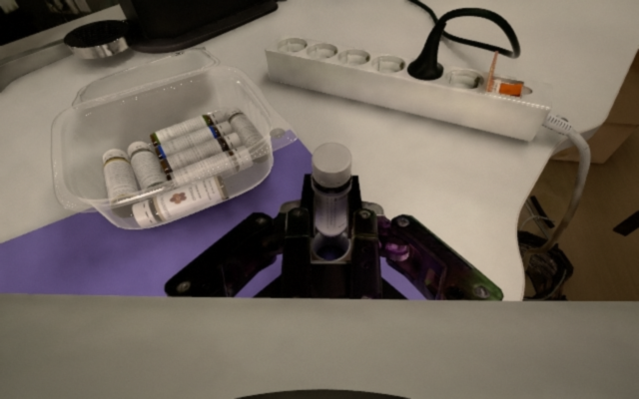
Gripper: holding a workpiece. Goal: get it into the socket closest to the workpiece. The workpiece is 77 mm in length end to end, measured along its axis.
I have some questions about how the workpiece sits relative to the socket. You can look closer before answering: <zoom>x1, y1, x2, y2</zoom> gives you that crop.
<zoom>260, 130, 440, 310</zoom>
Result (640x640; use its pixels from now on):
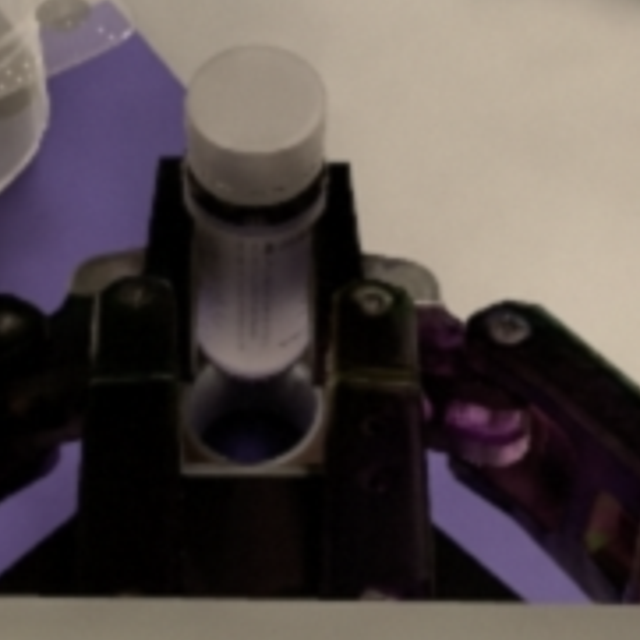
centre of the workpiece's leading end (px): [253, 333]
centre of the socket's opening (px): [253, 404]
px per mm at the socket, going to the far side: 4.1
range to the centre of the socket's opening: 23.9 cm
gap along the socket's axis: 12.6 mm
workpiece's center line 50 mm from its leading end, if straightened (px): [251, 168]
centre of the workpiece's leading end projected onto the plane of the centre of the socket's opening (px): [253, 366]
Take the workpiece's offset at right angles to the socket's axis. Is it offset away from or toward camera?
Away
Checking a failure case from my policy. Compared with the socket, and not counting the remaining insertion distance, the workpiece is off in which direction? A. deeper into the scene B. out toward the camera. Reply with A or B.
A
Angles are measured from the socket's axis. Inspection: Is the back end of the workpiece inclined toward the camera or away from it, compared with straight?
The back end is inclined 7° toward the camera.
